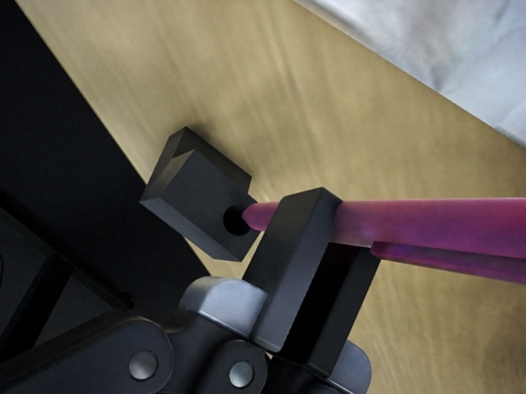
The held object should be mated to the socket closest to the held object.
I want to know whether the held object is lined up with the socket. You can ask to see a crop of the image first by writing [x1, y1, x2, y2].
[200, 160, 300, 260]
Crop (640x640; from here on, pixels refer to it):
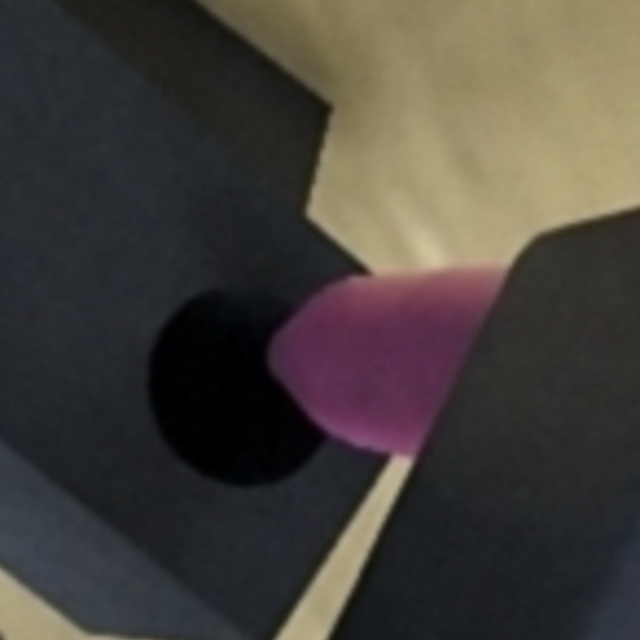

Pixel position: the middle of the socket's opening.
(243, 386)

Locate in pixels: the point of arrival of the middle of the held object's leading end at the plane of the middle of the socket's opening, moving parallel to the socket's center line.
(275, 357)

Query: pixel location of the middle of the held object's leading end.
(290, 356)

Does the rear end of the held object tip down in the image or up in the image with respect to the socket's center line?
Down

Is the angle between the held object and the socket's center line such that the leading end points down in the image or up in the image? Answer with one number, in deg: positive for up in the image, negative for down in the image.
3

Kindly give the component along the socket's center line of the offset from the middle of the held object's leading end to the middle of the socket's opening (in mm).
2.0

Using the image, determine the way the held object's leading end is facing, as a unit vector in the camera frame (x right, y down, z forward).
[-0.37, 0.01, 0.93]

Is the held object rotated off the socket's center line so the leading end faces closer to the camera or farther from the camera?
Farther

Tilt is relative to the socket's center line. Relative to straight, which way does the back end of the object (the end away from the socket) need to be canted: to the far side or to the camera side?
Far side

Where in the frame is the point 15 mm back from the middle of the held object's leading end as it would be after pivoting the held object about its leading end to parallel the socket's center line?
(412, 347)

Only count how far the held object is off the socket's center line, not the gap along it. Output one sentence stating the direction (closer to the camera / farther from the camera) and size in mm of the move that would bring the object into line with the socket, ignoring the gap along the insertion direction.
Move it 2.2 mm closer to the camera.

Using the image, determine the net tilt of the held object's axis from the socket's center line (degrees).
7
